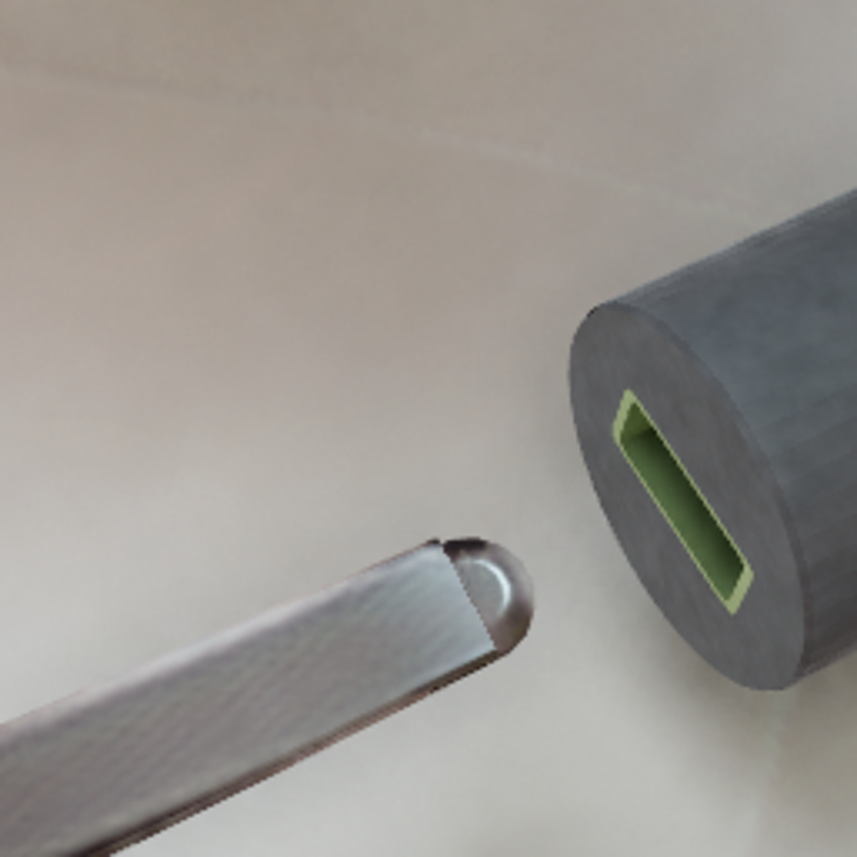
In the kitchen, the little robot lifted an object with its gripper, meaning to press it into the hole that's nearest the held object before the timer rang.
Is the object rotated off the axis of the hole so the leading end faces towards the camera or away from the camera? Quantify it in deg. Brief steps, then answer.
If it were straight, the object would be seen about 71° from end-on
It's seen about 80° from end-on
Its back end leans 80 - 71 = 9° away from the camera, so its leading end points towards the camera
Answer: towards, 9°
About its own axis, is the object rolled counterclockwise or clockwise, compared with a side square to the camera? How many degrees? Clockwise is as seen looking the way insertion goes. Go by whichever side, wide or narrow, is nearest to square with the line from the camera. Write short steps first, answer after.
Across its leading end, its midline runs from [505, 530] to [550, 612]
Square to the camera, that would run from [506, 526] to [548, 615]
So it's rolled about 19° counterclockwise
Answer: counterclockwise, 19°
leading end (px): [527, 571]
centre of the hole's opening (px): [680, 501]
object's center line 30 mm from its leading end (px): [129, 761]
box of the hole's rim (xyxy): [618, 397, 746, 605]
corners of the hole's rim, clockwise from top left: [633, 397], [746, 565], [727, 605], [618, 441]
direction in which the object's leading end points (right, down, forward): [0.90, -0.41, 0.17]
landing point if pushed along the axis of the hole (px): [680, 496]
